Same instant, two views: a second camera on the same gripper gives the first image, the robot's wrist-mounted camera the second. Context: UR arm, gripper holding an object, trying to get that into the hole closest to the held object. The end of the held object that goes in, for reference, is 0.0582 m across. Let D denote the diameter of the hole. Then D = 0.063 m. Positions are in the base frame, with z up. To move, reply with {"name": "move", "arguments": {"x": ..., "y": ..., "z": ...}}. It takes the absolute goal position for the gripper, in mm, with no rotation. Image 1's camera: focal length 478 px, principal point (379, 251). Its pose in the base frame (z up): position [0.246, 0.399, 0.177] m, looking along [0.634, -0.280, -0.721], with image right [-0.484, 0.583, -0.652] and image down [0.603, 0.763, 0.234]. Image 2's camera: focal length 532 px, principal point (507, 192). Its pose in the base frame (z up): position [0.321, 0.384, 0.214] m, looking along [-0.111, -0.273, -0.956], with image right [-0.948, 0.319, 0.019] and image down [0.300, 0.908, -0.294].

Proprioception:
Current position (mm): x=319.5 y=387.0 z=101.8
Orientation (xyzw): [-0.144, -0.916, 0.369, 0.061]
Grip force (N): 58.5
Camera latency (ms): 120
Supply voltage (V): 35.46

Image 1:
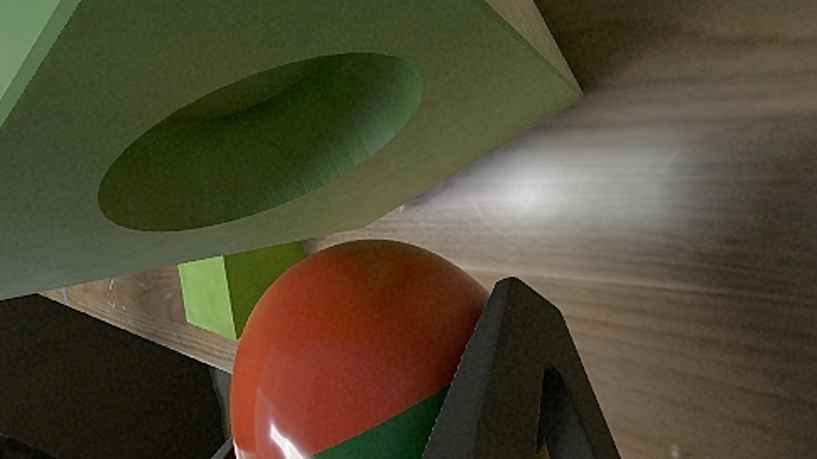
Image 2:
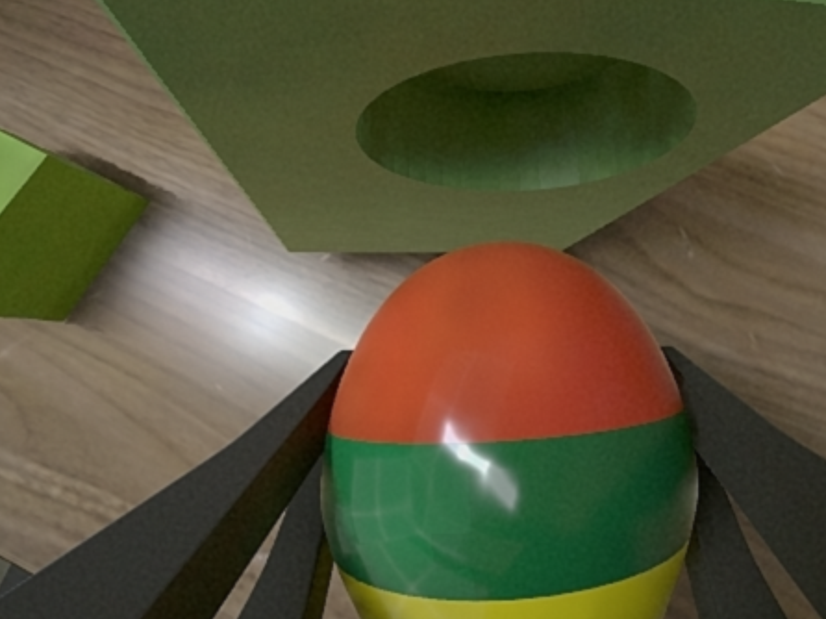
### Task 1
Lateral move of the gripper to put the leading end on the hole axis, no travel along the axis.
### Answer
{"name": "move", "arguments": {"x": 314.0, "y": 388.6, "z": 105.8}}
